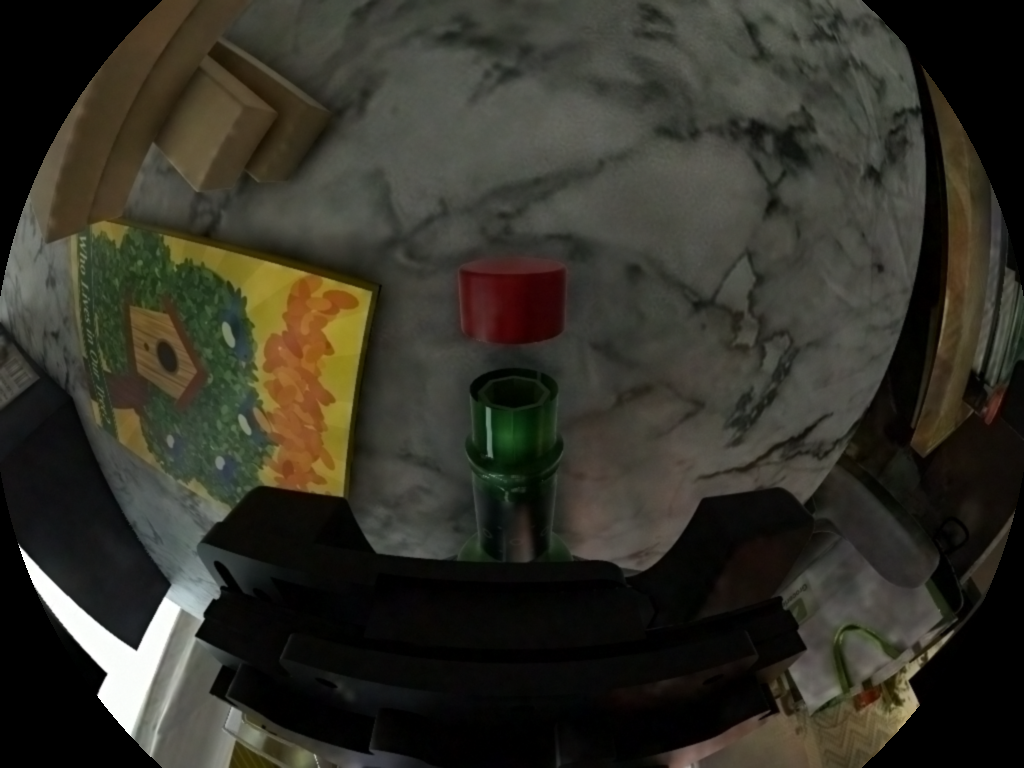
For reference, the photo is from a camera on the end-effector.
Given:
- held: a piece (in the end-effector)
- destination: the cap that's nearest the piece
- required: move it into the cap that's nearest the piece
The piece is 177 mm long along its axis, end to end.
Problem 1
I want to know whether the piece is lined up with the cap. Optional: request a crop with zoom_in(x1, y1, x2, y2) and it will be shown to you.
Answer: zoom_in(320, 180, 730, 590)
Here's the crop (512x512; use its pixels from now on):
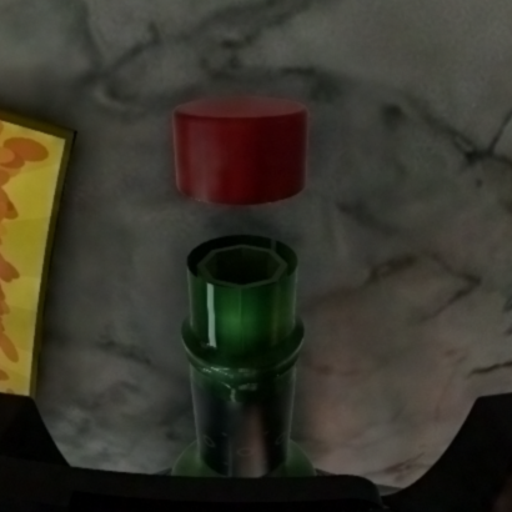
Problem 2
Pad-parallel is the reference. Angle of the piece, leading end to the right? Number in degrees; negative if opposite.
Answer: -1
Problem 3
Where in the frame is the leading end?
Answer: (242, 258)
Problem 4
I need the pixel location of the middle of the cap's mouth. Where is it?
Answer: (241, 181)
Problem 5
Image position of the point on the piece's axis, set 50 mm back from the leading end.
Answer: (243, 423)
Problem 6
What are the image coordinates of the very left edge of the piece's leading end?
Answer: (187, 259)
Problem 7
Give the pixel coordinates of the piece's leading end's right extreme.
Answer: (297, 258)
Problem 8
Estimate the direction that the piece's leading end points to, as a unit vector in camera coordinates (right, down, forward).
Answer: [-0.01, -0.88, -0.47]
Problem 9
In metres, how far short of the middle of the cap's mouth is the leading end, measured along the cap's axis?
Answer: 0.0170 m
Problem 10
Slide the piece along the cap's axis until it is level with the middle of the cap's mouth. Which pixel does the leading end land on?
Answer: (241, 178)
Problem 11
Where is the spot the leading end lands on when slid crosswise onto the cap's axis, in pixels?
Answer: (242, 262)
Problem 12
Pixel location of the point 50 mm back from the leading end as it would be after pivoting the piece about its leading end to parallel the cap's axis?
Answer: (244, 422)
